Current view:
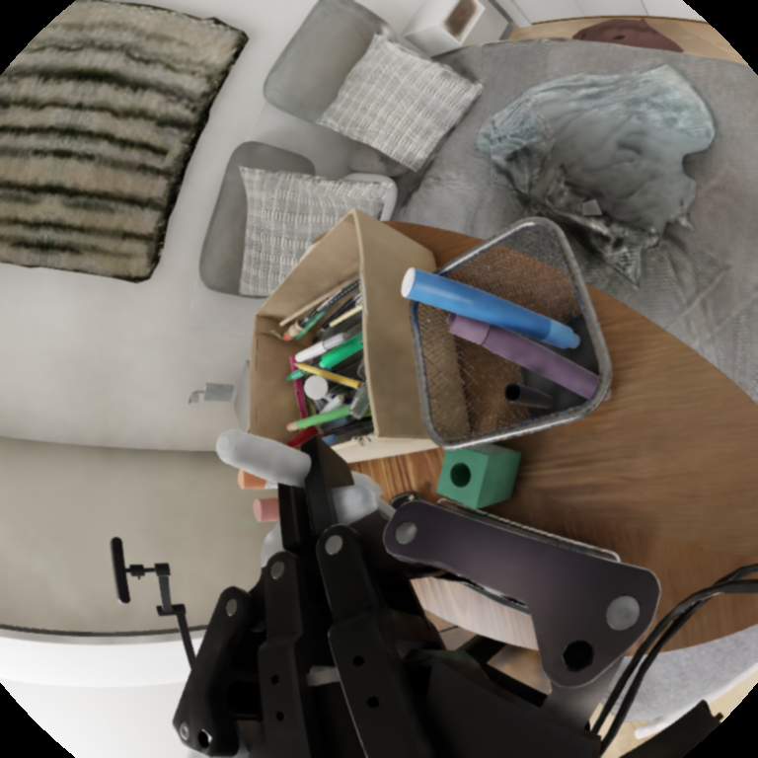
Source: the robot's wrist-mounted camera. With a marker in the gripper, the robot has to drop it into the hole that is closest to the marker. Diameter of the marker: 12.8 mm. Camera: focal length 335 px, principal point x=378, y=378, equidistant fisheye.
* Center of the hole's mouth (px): x=460, y=475
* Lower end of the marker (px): x=380, y=493
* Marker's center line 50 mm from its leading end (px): x=336, y=480
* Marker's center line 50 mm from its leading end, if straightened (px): x=294, y=500
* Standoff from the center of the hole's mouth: 72 mm

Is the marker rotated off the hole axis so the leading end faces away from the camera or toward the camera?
Away

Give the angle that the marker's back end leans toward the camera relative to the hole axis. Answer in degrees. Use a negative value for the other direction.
29
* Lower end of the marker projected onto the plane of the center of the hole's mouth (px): x=460, y=482
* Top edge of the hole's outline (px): x=458, y=462
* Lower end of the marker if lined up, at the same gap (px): x=381, y=483

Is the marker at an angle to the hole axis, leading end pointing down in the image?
Yes
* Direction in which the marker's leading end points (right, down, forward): [0.35, 0.40, 0.85]
